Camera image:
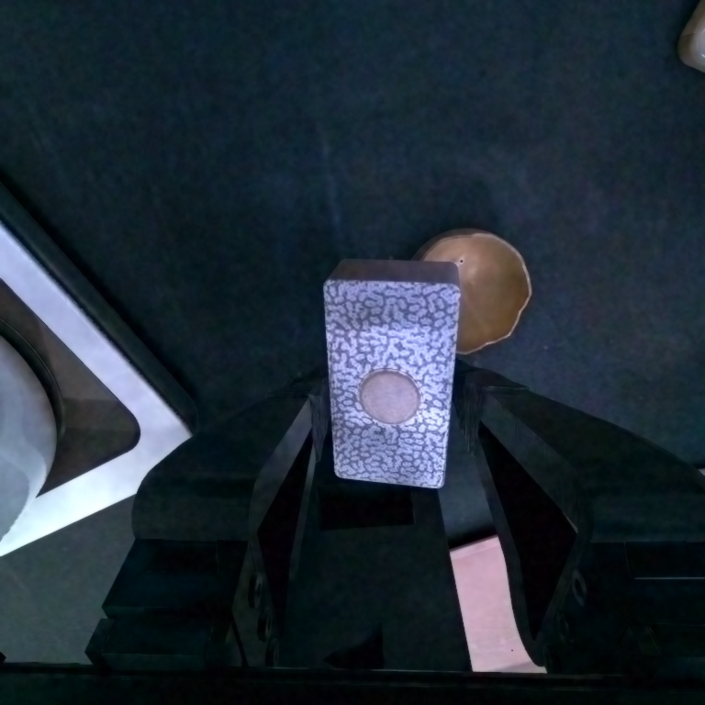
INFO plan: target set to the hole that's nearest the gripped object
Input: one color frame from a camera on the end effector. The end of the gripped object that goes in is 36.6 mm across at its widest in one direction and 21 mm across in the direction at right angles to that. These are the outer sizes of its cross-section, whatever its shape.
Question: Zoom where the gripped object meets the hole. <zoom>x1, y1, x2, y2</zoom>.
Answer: <zoom>220, 240, 590, 610</zoom>
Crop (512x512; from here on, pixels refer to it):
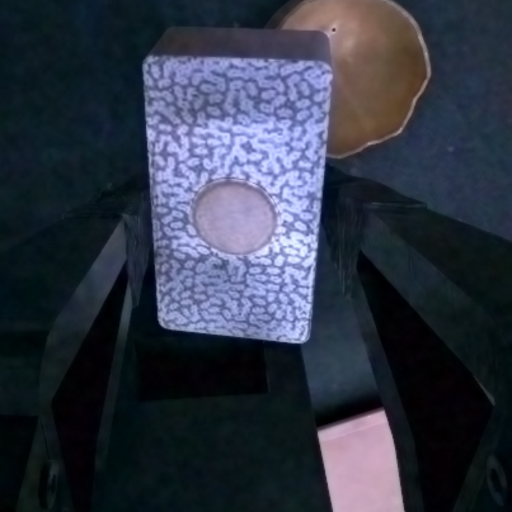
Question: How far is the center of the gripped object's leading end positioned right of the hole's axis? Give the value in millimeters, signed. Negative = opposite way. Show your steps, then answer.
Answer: Leading end at (236, 308), hole at (197, 364)
Gap along the axis ≈ 20.0 mm
Pushed straight in, it lands at (242, 364)
Its miss has a component of 44.2 px right
Scale that way ≈ 3.67 px/mm
Offset = 44.2 / 3.67 = 12.0 mm
So: 12.0
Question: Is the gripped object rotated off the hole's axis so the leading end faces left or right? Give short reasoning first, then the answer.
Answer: Leading end at (236, 308)
50 mm back along its center line: (240, 132)
If it were straight, that would be at (218, 134)
The difference has a component of 22.0 px right
At about 4.6 px/mm, that's 22.0 / 4.6 = 4.8 mm
Its tail end leans asin(4.8 / 50) = 6° that way, so its leading end points left
So: left
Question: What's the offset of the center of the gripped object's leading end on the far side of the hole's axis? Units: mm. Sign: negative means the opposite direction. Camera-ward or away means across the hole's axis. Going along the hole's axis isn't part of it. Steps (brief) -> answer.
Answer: Leading end at (236, 308), hole at (197, 364)
Gap along the axis ≈ 20.0 mm
Pushed straight in, it lands at (242, 364)
Its miss has a component of 5.1 px towards the camera
Scale that way ≈ 2.84 px/mm
Offset = 5.1 / 2.84 = 1.8 mm
So: -1.8
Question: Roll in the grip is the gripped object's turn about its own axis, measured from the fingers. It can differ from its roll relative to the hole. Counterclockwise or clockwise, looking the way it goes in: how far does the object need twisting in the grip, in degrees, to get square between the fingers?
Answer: counterclockwise, 8 degrees
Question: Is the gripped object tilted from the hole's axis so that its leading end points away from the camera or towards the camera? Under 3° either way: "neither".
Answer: neither
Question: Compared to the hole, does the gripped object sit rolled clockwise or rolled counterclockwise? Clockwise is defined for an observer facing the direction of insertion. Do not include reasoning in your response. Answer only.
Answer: clockwise
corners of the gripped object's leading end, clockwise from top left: (175, 275), (307, 288), (307, 346), (159, 330)
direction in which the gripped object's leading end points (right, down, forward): [0.02, 0.88, 0.47]
